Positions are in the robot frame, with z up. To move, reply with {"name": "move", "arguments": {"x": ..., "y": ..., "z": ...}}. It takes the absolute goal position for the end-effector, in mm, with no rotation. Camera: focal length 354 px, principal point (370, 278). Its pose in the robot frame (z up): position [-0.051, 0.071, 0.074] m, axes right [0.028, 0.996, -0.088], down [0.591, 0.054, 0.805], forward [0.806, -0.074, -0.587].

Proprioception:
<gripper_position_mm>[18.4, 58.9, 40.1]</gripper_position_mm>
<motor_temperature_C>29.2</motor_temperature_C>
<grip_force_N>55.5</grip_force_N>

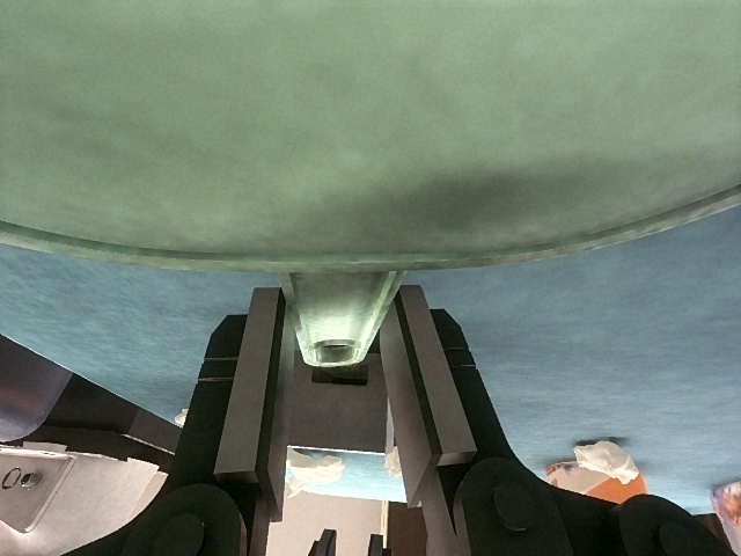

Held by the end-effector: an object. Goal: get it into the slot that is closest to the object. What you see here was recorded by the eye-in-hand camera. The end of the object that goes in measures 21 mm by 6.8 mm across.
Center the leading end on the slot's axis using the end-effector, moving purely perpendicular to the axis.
{"name": "move", "arguments": {"x": 19.1, "y": 59.4, "z": 43.5}}
